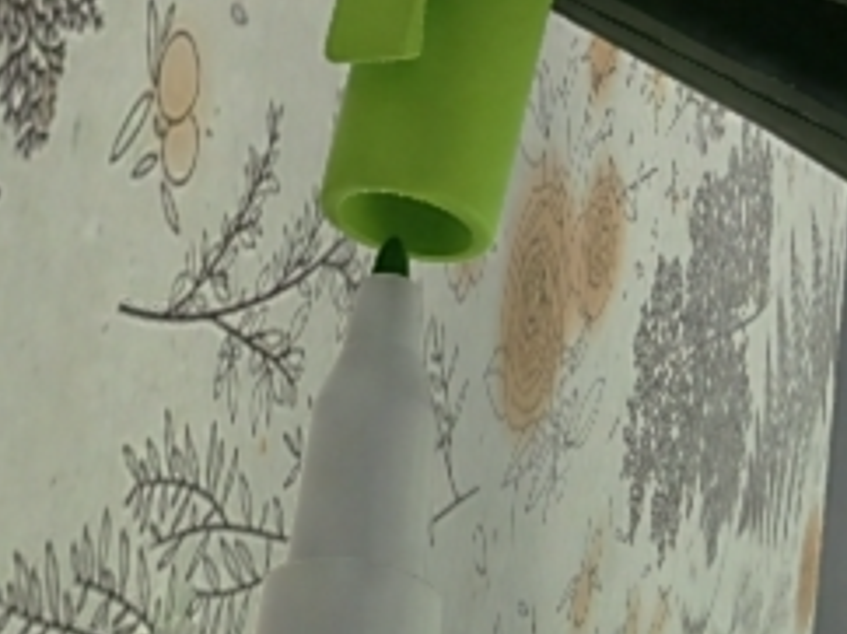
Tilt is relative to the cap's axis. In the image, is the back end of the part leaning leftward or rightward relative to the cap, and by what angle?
Rightward, 6°
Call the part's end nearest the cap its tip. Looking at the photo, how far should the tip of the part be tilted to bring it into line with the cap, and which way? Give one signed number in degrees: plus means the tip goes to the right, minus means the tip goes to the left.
6°
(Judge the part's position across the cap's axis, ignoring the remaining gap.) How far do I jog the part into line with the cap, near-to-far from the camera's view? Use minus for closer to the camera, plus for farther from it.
-1.5 mm
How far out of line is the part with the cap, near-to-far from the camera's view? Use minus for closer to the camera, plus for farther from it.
+1.5 mm
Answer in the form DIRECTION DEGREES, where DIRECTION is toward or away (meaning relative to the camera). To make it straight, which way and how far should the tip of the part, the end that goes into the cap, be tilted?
toward 10
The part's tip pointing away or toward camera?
away
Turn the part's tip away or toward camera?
toward
